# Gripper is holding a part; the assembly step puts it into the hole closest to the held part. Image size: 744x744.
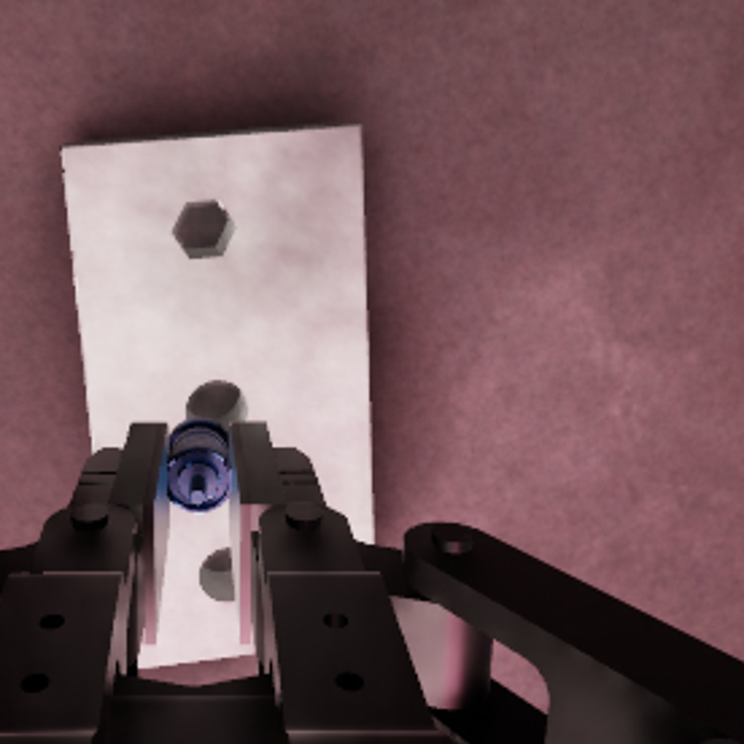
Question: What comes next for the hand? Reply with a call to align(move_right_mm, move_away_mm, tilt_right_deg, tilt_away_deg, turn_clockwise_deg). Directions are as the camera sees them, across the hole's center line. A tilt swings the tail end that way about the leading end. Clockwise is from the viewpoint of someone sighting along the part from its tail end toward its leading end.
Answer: align(5.6, 3.7, 6, 3, 0)
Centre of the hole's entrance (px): (217, 410)
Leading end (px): (199, 447)
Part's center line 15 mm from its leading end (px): (198, 479)
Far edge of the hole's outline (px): (225, 439)
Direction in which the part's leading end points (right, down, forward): [0.00, -0.19, 0.98]
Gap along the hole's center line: 2.56 cm
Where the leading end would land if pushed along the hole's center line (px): (189, 402)
